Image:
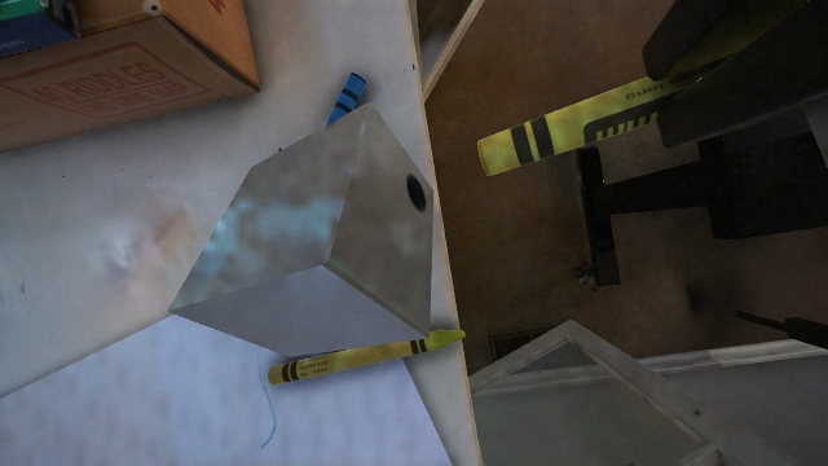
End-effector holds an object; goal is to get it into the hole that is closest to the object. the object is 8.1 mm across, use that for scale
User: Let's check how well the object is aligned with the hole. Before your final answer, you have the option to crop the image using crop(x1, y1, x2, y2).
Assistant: crop(330, 40, 660, 370)
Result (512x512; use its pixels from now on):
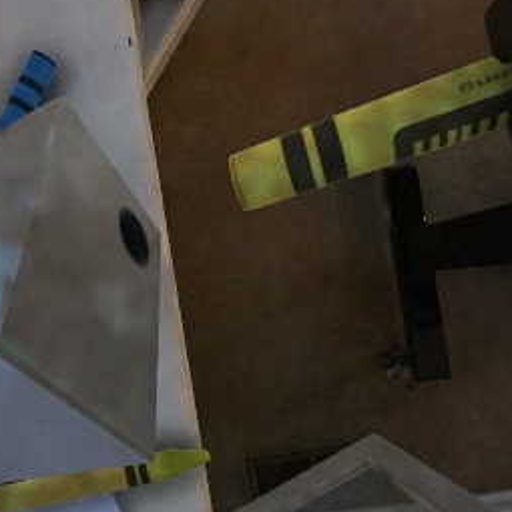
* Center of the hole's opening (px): [134, 237]
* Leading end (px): [237, 184]
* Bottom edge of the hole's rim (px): [144, 263]
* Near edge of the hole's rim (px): [124, 241]
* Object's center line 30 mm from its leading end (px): [490, 95]
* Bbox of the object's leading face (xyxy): [227, 156, 246, 211]
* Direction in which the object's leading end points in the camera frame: [-0.88, 0.24, 0.42]
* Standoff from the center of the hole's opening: 19 mm
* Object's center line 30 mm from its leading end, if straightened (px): [488, 87]
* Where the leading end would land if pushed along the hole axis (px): [122, 228]
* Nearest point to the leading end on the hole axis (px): [245, 196]
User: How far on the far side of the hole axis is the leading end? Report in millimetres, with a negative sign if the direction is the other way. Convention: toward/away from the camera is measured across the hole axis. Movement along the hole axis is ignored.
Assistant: -4
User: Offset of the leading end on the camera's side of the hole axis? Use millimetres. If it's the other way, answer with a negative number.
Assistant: 4
